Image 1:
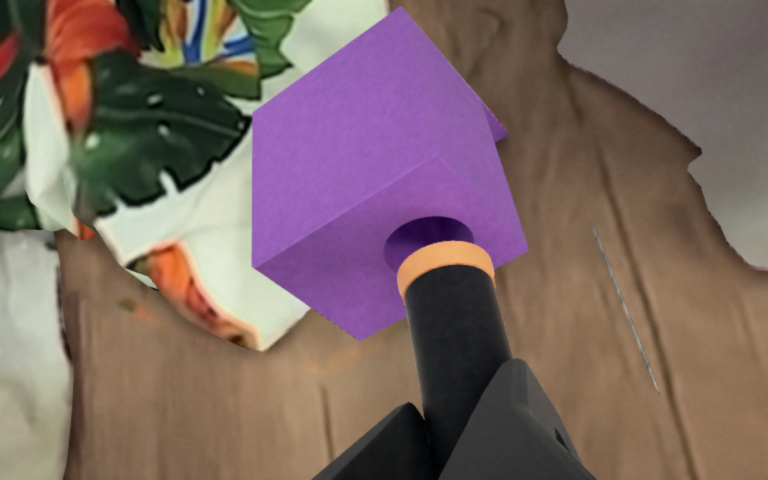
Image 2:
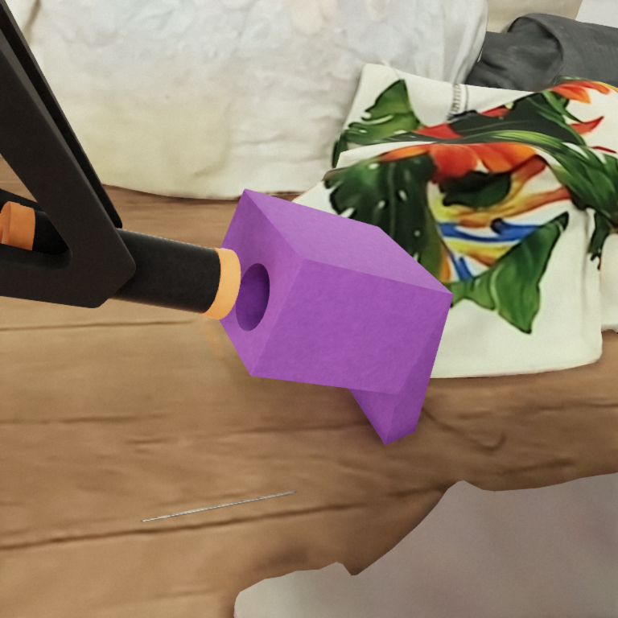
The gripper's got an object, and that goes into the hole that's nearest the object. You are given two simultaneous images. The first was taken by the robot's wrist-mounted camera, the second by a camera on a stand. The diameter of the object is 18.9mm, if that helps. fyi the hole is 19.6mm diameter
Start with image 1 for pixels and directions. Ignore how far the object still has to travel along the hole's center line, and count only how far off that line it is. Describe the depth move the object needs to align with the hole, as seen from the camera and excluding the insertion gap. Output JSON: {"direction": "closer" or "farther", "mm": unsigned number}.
{"direction": "farther", "mm": 5.6}

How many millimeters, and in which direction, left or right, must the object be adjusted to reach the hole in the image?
2.1 mm, left
